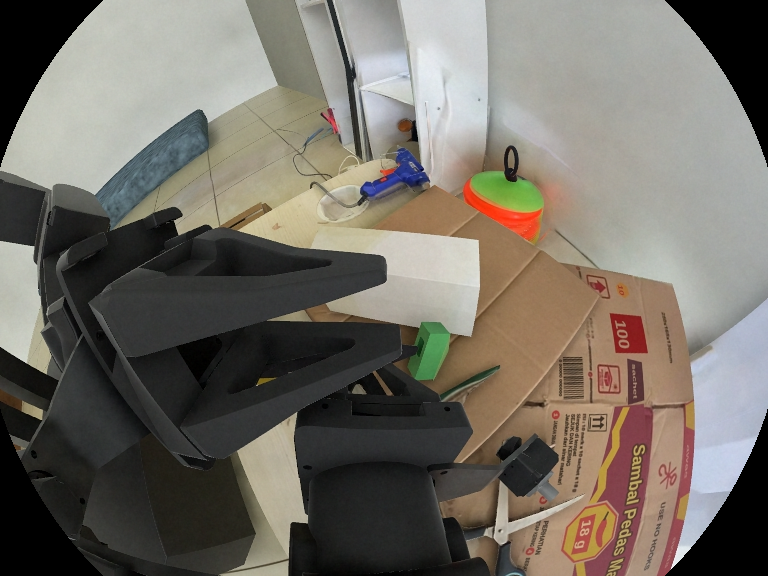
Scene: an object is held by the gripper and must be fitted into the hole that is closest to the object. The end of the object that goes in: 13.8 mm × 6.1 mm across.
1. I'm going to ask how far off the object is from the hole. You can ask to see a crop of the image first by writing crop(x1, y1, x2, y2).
crop(360, 310, 460, 410)
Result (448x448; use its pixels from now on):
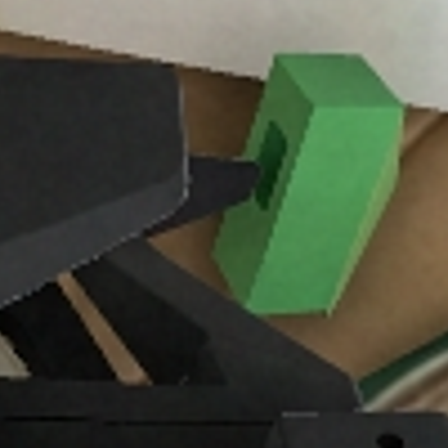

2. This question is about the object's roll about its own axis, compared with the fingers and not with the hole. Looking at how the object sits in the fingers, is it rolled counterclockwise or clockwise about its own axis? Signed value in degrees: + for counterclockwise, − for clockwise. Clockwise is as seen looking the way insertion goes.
-9

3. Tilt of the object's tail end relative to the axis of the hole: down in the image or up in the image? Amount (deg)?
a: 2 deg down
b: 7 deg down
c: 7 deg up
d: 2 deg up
b

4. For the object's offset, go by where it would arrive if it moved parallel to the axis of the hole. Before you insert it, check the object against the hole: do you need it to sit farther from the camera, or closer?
Farther

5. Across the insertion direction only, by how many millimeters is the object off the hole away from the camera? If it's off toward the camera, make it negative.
-4.3 mm

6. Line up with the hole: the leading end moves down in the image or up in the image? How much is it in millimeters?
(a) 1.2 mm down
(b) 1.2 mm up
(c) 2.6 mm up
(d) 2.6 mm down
c

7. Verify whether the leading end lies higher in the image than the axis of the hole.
no
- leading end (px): (255, 180)
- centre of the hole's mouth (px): (268, 165)
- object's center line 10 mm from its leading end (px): (205, 187)
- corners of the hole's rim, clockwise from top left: (271, 115), (289, 141), (264, 215), (248, 188)
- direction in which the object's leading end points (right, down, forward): [0.91, -0.02, 0.40]
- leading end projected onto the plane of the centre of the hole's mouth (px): (279, 179)
